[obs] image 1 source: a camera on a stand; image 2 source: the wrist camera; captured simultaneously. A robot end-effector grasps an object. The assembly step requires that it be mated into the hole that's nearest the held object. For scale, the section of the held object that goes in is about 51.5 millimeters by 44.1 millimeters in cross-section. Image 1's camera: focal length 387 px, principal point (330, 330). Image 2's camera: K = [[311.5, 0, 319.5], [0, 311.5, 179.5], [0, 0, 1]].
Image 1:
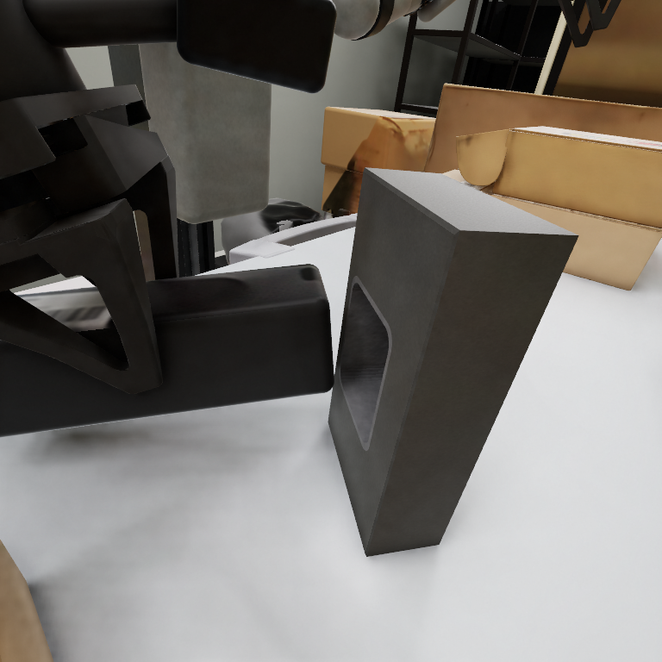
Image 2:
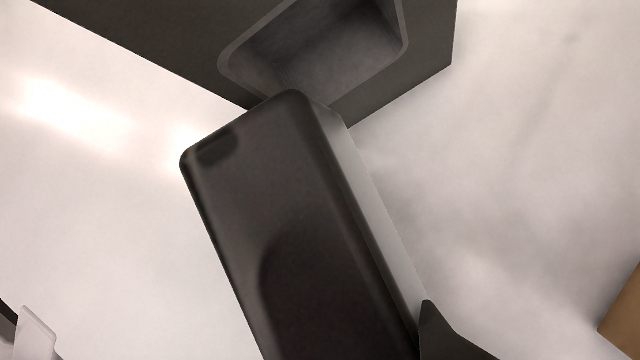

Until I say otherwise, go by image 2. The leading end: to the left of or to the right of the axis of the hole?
left
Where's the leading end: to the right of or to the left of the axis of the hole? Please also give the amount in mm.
left, 29.5 mm
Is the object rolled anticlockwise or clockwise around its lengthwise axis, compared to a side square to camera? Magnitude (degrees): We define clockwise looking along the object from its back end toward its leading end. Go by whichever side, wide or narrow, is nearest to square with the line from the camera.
anticlockwise, 21°
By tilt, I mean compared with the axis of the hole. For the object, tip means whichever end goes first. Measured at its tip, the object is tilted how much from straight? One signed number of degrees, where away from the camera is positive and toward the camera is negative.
-10°
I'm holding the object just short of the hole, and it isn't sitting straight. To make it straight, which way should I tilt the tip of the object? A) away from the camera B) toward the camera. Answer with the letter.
A
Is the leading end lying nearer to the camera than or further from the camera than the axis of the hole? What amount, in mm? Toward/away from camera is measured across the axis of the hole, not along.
further, 7.7 mm
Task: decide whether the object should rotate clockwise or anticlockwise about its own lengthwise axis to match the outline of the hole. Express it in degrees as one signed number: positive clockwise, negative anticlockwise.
0
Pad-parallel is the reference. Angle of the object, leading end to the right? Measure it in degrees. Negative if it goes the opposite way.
-1
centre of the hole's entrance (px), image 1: (359, 361)
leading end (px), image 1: (326, 325)
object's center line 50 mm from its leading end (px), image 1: (221, 338)
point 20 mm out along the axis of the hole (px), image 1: (313, 363)
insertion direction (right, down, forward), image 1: [0.97, -0.02, 0.23]
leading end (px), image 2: (265, 128)
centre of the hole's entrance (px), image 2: (329, 56)
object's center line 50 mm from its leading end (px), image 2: (329, 262)
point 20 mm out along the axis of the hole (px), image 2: (357, 107)
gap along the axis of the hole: 7.9 mm
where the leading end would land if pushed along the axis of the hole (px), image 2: (256, 109)
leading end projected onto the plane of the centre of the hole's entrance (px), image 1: (342, 325)
